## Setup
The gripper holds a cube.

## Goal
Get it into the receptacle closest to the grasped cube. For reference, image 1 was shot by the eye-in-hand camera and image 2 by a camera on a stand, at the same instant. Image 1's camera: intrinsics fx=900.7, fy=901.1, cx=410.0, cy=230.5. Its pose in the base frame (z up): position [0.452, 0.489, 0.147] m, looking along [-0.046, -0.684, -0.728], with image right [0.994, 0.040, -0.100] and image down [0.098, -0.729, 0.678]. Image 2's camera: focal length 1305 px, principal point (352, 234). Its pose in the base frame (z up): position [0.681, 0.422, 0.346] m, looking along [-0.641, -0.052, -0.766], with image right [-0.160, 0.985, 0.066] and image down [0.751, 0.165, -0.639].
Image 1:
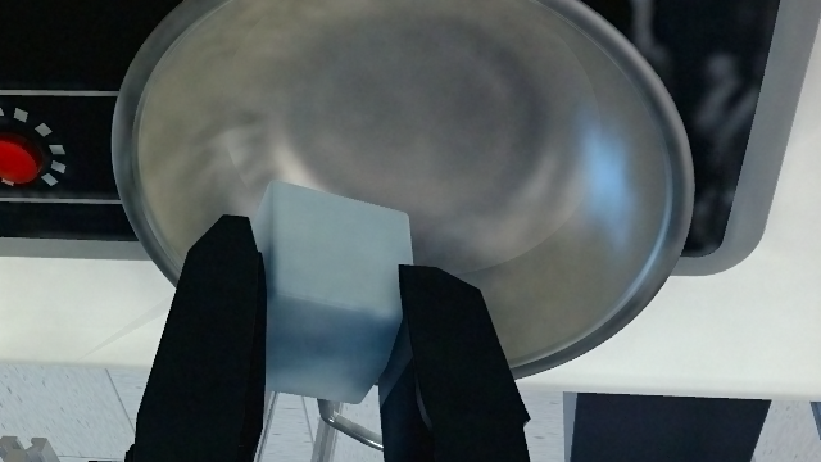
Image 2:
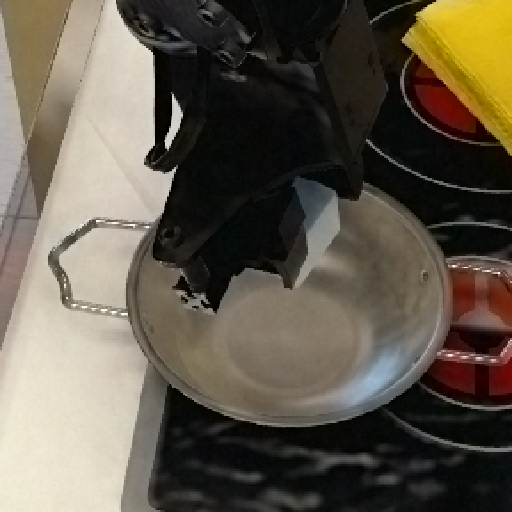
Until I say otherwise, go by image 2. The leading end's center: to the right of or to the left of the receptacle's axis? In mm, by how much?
left, 2.3 mm

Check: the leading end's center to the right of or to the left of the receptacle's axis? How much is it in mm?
left, 2.3 mm

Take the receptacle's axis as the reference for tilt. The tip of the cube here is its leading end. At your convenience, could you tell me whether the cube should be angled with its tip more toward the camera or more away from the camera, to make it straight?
Toward

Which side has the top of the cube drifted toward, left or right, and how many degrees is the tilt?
Left, 4.5°

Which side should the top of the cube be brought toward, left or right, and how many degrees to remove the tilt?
Right, 4.5°

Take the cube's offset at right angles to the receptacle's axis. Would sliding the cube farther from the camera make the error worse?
Yes

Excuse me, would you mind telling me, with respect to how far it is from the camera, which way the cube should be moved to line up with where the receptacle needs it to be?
Nearer the camera
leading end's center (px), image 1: (316, 243)
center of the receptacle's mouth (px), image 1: (394, 213)
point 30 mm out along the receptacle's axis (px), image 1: (371, 348)
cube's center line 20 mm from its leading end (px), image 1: (319, 336)
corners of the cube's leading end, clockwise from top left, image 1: (271, 175), (410, 211), (355, 302), (226, 274)
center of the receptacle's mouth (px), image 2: (290, 285)
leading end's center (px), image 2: (285, 240)
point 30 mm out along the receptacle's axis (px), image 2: (294, 221)
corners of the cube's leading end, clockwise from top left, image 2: (272, 193), (341, 229), (298, 290), (228, 252)
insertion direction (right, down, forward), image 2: [-0.07, 0.64, 0.77]
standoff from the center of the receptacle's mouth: 4.8 mm
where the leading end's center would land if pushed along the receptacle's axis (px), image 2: (284, 250)
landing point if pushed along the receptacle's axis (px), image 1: (321, 225)
